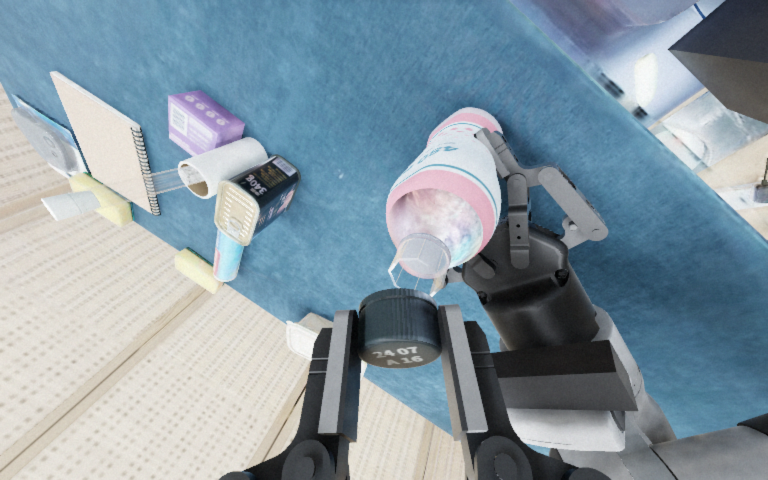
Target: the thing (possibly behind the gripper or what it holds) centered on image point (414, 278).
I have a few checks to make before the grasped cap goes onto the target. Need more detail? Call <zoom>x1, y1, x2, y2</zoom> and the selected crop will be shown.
<zoom>330, 230, 510, 410</zoom>
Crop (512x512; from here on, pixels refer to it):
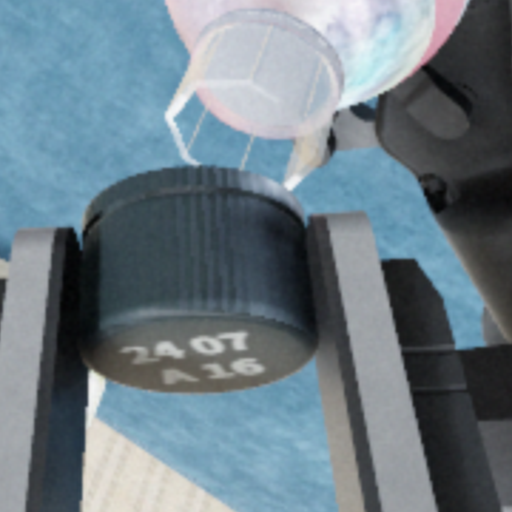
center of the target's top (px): (241, 138)
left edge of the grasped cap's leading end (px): (82, 216)
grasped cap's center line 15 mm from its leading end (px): (197, 330)
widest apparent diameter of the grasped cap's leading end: 222 px
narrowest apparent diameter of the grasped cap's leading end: 106 px
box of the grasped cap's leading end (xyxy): [82, 164, 303, 270]
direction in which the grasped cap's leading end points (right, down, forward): [0.00, -0.74, 0.67]
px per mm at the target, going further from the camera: 4.3

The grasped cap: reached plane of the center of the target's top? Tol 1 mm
no
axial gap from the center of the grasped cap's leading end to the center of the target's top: 19.4 mm
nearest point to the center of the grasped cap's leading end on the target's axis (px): (205, 233)
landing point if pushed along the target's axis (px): (229, 129)

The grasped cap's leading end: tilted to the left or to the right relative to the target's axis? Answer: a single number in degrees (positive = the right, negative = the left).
-21

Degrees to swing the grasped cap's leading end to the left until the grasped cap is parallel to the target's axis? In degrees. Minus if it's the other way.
-21

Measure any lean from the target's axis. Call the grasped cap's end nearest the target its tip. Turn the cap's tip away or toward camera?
away
